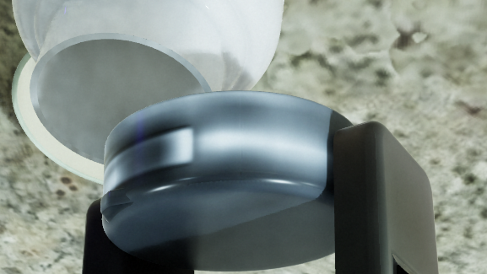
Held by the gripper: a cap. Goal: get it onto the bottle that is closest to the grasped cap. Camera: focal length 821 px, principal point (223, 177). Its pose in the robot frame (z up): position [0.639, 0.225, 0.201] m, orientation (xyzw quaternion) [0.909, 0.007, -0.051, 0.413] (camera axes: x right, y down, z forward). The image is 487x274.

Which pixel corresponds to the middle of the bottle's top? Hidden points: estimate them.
(123, 107)
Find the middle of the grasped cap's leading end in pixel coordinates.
(233, 151)
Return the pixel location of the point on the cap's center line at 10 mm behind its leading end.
(234, 210)
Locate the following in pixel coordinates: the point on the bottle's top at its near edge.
(131, 34)
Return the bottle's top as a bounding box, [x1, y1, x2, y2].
[30, 33, 216, 169]
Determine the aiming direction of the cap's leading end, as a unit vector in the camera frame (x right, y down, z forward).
[-0.02, -0.92, 0.40]
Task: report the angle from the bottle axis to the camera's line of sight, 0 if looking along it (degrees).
46°
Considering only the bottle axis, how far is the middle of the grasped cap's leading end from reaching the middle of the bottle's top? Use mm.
9.0 mm
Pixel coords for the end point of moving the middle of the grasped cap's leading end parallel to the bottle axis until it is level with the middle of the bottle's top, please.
(238, 111)
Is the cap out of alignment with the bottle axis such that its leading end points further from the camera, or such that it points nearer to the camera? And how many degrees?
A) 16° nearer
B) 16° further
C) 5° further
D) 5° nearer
A
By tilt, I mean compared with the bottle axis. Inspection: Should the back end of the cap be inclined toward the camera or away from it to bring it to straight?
The back end should be inclined 16° toward the camera.
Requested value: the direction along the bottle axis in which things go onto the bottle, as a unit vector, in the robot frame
[0.00, 0.00, -1.00]
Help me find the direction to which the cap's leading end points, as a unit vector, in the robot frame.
[-0.10, 0.31, -0.95]
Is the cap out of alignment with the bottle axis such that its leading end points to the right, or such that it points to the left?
Left
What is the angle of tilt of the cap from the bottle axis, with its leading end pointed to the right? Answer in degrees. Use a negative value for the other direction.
-9
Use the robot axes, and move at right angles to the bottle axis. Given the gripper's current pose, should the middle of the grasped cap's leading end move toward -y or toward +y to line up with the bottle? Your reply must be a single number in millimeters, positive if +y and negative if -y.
-0.3
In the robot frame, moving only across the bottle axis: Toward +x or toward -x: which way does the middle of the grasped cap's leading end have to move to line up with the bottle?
-x
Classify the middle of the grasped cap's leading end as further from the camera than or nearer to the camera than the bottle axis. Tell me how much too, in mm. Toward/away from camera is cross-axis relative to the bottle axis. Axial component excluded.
Nearer, 4.2 mm
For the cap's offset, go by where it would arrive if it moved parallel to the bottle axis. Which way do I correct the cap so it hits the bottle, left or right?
left
